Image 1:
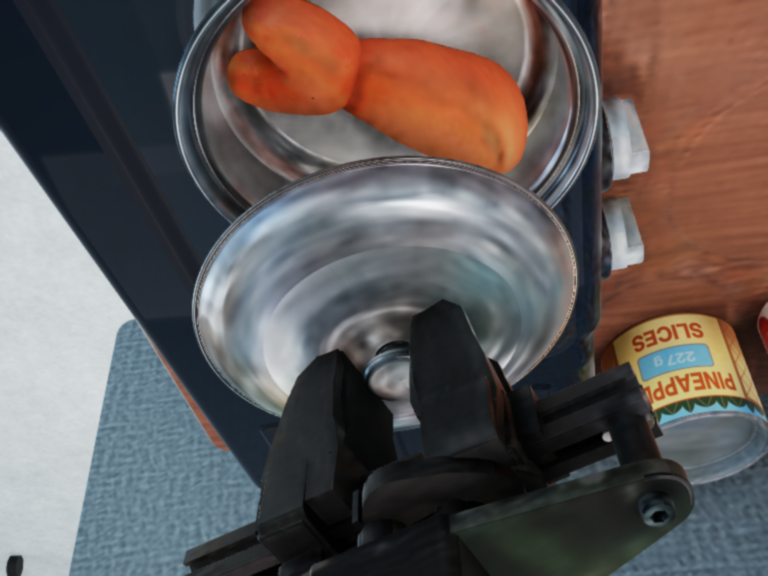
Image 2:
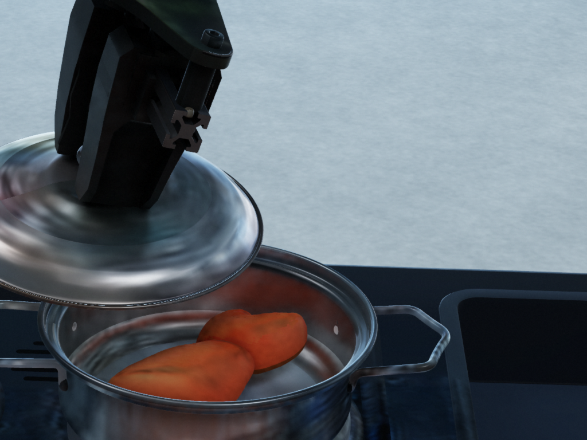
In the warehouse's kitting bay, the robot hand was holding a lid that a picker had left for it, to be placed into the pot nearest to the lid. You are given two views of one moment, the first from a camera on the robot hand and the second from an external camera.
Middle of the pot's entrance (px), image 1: (387, 136)
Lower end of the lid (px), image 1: (388, 308)
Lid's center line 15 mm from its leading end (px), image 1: (395, 354)
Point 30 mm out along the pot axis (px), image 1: (393, 226)
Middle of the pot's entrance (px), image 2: (208, 315)
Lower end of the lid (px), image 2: (102, 220)
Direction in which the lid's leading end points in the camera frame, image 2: [-0.12, 0.84, 0.52]
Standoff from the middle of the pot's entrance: 2.65 cm
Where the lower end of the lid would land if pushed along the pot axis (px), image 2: (103, 299)
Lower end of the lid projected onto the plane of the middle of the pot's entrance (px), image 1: (383, 231)

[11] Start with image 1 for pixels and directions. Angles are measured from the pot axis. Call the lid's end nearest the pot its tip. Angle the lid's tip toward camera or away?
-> toward

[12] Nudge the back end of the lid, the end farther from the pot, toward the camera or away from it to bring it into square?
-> Away from it

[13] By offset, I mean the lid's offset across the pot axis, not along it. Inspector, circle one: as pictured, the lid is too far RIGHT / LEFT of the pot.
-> Left

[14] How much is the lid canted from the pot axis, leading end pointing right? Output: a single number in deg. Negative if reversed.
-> -4.8

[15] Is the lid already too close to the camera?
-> No

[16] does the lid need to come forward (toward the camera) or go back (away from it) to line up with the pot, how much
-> forward, 32.8 mm

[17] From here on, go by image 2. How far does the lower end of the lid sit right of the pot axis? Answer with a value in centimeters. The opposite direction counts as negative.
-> -3.14

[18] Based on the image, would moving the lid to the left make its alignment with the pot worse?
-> Yes

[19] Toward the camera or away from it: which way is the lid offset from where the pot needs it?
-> Away

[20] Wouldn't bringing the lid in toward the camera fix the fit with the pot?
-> Yes
